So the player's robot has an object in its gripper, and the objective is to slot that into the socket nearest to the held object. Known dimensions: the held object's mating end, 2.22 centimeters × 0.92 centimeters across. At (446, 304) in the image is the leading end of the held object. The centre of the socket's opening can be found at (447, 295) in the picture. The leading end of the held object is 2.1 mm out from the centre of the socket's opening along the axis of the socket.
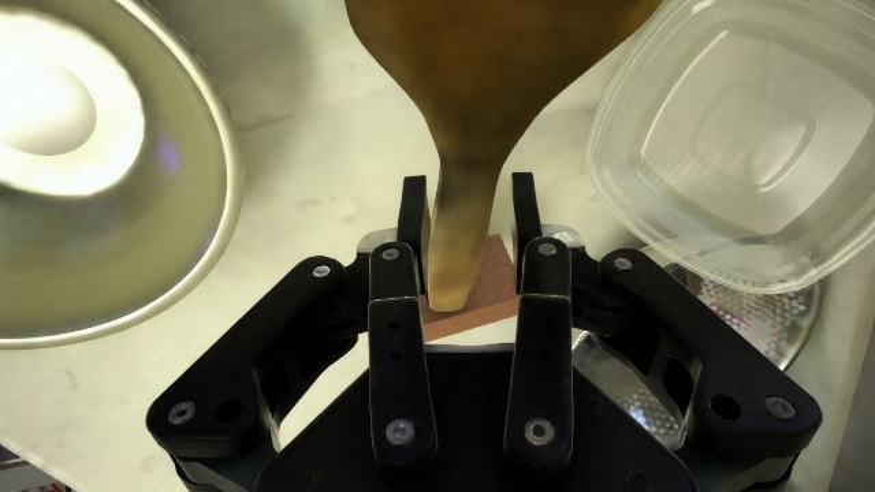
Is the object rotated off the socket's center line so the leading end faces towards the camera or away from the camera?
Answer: Away
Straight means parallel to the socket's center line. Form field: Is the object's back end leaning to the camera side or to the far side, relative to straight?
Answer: The back end leans 9° to the camera side.
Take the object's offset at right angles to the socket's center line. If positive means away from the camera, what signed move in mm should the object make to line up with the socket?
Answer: +7.1 mm
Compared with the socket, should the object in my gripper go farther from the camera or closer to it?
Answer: It should go farther from the camera.
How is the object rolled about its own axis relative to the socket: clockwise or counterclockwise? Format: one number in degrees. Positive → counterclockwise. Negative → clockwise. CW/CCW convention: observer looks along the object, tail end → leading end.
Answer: -15
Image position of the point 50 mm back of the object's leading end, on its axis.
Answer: (450, 280)
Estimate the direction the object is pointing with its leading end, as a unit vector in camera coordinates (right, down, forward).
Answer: [-0.03, 0.34, 0.94]
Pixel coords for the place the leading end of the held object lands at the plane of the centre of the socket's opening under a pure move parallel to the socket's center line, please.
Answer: (445, 305)
